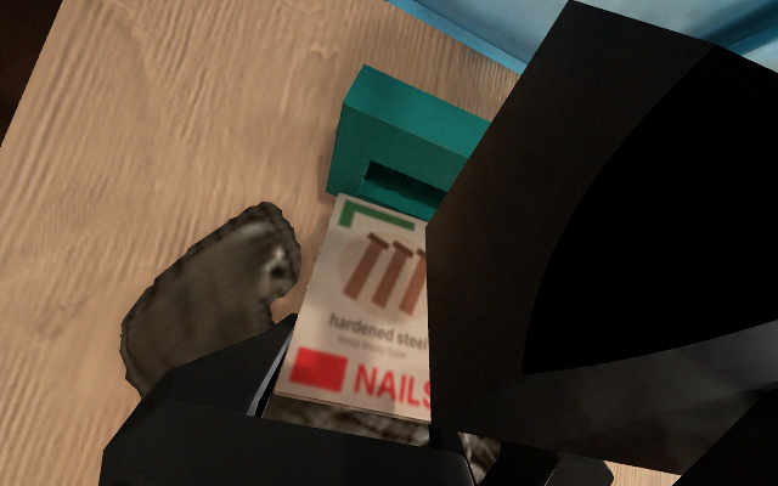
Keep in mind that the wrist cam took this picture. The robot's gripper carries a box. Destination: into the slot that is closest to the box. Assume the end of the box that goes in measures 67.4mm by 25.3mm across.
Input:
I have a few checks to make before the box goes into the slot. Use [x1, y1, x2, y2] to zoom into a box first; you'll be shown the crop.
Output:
[200, 70, 610, 480]
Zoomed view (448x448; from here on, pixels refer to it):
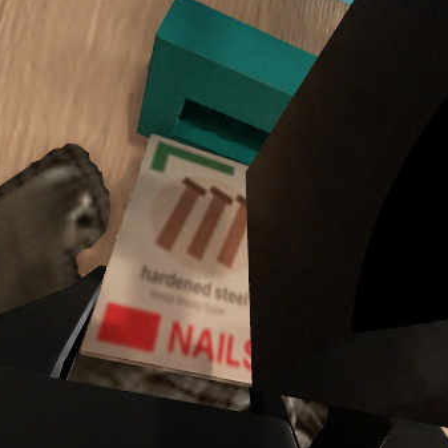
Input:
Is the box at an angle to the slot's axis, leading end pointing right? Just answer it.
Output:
no
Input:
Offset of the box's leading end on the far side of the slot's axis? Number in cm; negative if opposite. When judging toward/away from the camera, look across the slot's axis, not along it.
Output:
+1.67
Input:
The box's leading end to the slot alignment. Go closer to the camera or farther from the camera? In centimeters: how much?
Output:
1.67 cm closer
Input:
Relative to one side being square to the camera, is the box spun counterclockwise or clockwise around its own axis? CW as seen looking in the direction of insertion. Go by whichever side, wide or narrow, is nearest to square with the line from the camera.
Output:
clockwise
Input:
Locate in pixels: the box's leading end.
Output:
(210, 168)
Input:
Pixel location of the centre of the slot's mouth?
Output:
(245, 144)
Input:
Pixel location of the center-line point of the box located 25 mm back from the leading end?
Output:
(202, 211)
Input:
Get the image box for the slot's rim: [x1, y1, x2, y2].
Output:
[172, 97, 324, 182]
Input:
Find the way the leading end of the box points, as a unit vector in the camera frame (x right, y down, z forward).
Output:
[0.15, -0.84, 0.52]
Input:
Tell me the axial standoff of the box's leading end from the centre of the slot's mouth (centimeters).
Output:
0.69
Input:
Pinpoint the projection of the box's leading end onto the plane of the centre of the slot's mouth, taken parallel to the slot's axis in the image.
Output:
(213, 158)
